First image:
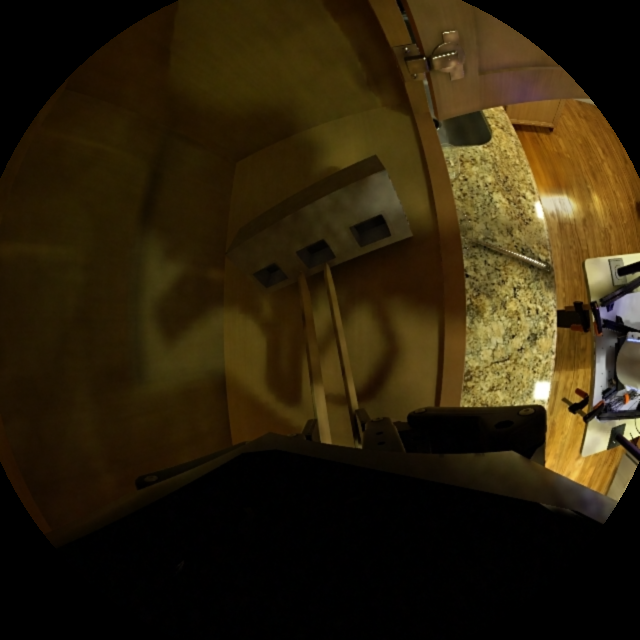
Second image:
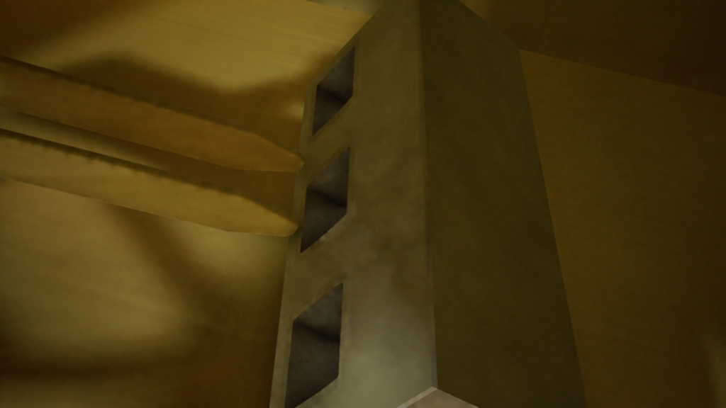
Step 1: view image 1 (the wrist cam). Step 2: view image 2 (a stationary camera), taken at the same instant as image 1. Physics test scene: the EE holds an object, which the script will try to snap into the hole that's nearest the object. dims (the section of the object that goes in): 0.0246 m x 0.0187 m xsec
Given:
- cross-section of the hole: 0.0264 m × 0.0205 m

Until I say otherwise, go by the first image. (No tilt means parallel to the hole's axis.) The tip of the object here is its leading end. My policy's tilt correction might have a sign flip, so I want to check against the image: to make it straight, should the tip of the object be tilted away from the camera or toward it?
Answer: The tip should be tilted away from the camera.
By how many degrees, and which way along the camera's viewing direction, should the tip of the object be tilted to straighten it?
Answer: 9° away from the camera
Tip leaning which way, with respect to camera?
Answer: Toward the camera.
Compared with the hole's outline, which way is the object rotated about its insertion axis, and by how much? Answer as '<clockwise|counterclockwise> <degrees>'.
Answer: clockwise 9
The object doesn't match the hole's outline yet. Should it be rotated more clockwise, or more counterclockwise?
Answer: It should be rotated more counterclockwise.
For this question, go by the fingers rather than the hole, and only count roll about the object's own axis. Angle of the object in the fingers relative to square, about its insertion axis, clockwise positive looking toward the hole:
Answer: -14°
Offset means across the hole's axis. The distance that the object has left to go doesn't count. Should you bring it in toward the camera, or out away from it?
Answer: In toward the camera
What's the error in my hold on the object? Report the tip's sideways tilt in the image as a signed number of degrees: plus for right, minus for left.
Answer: -12°
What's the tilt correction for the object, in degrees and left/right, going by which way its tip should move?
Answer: 12° right
